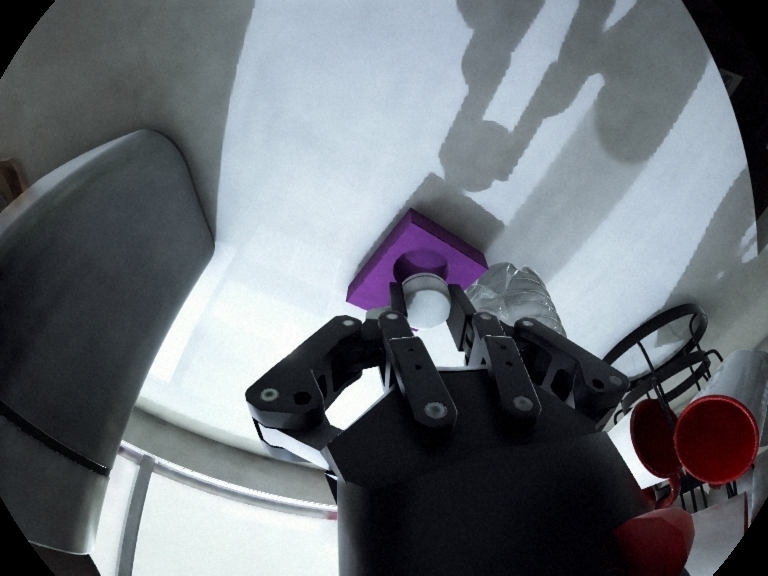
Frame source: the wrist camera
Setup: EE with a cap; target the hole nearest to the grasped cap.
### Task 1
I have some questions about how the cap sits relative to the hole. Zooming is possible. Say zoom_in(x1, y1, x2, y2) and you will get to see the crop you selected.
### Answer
zoom_in(380, 210, 490, 320)
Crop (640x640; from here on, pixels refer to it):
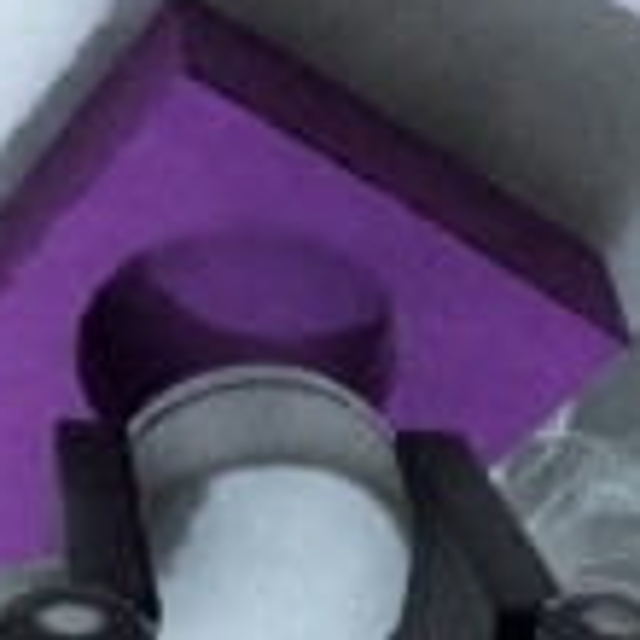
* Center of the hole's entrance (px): [240, 355]
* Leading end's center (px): [251, 494]
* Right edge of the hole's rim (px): [404, 341]
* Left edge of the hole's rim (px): [76, 370]
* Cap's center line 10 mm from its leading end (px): [261, 553]
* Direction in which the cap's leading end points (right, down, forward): [0.00, -0.54, 0.84]
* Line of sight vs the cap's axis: 35°
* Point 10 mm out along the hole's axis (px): [245, 418]
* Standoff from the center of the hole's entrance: 2.18 cm
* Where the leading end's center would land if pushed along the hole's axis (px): [238, 352]
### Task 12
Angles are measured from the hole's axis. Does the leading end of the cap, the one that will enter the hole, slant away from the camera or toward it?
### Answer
away
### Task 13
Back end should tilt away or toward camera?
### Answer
away
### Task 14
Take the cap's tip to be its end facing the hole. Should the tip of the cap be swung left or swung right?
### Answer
It should be swung right.
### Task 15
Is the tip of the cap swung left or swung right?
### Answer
It's swung left.
